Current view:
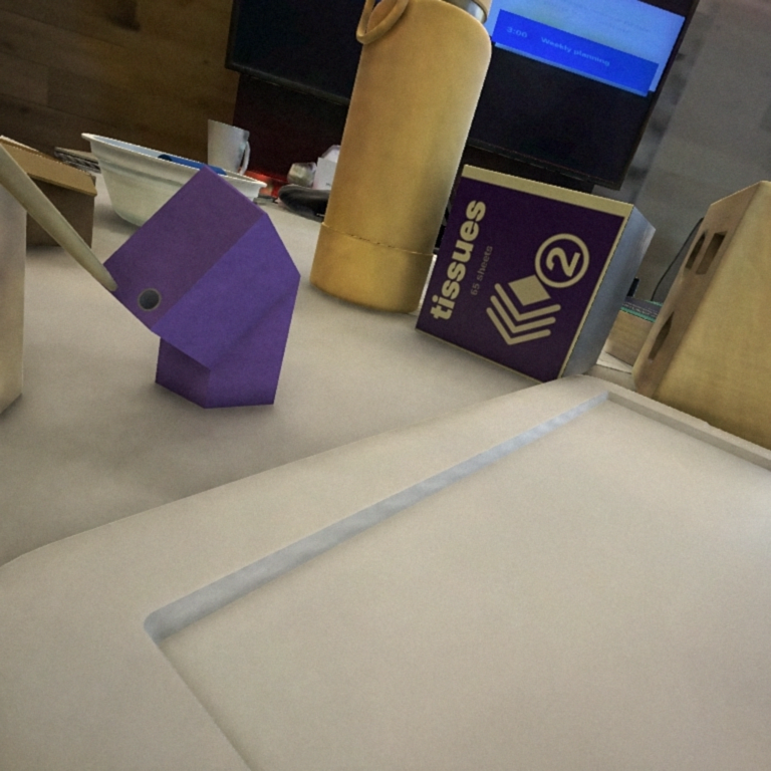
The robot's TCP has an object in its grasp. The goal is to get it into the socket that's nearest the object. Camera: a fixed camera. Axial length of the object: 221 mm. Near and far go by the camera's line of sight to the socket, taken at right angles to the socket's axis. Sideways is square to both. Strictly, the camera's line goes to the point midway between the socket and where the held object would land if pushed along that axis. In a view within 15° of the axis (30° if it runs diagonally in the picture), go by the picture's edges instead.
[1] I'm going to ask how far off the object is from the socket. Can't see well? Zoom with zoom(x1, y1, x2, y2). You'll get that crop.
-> zoom(40, 210, 190, 360)
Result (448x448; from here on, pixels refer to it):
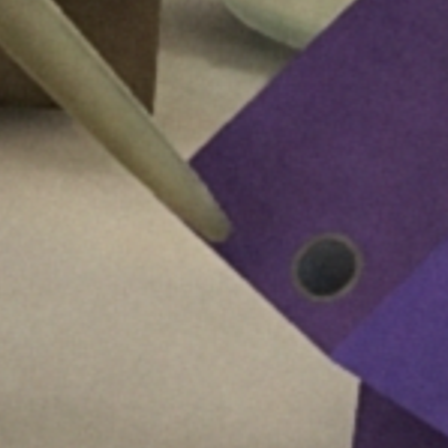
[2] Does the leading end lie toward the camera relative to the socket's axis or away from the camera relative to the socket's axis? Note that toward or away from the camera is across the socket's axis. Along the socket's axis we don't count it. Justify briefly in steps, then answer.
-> Leading end at (219, 232), socket at (326, 267)
Gap along the axis ≈ 1.9 mm
Pushed straight in, it lands at (232, 241)
Its miss has a component of 88.8 px away from the camera
Scale that way ≈ 9.88 px/mm
Offset = 88.8 / 9.88 = 9.0 mm
Final answer: away
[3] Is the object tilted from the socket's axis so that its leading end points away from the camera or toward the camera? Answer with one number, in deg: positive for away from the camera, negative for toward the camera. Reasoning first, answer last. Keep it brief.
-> Leading end at (219, 232)
20 mm back along its center line: (114, 117)
If it were straight, that would be at (58, 118)
The difference has a component of 36.7 px toward the camera
At about 11.24 px/mm, that's 36.7 / 11.24 = 3.3 mm
Its tail end leans asin(3.3 / 20) = 9° that way, so its leading end points away from the camera
Final answer: 9
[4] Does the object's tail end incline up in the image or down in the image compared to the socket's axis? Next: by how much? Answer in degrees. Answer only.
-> up, 7 degrees
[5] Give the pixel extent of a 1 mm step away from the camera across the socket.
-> 10.0
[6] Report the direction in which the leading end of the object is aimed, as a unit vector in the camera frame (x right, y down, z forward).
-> [-0.13, 0.24, 0.96]
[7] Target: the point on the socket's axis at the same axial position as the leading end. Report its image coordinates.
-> (314, 258)
